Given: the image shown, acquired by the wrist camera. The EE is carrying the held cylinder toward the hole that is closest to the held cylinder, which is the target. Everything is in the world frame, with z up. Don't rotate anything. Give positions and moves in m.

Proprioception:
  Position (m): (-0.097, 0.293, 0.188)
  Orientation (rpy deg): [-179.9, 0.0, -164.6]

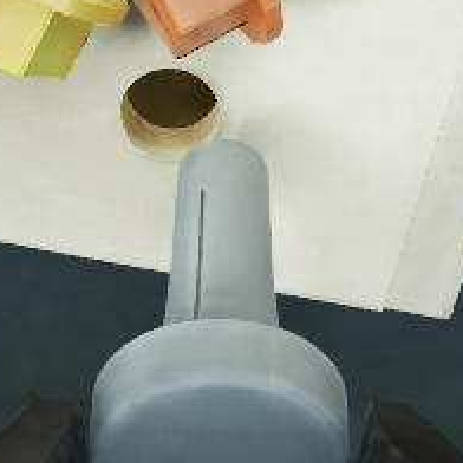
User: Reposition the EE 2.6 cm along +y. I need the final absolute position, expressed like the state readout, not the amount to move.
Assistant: (-0.097, 0.319, 0.188)
